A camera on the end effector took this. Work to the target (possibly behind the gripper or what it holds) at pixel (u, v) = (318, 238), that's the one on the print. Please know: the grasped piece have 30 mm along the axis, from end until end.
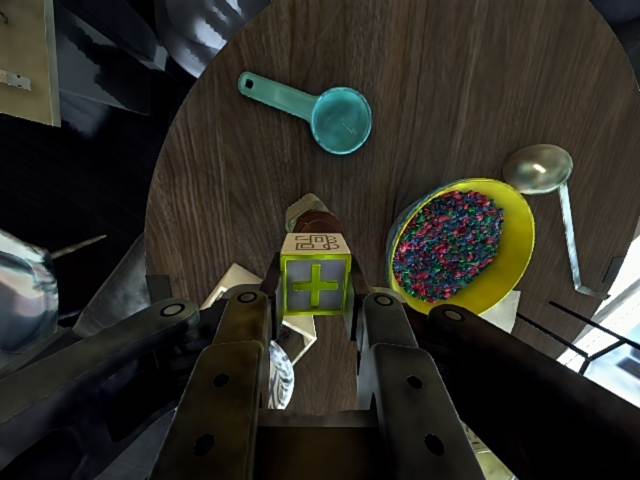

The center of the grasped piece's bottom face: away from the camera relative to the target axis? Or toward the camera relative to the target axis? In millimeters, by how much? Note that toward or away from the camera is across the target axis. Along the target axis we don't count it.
11 mm toward
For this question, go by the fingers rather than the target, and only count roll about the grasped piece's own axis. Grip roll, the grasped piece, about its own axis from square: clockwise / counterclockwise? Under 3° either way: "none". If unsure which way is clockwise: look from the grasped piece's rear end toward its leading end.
none
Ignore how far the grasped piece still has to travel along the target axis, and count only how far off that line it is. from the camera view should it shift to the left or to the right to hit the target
to the right
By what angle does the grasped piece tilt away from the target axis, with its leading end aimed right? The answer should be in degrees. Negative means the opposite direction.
5.4
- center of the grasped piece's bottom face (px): (313, 258)
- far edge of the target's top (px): (327, 261)
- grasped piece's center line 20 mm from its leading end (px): (314, 275)
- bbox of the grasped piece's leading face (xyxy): [286, 232, 341, 282]
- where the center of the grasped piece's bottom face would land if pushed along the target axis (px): (305, 229)
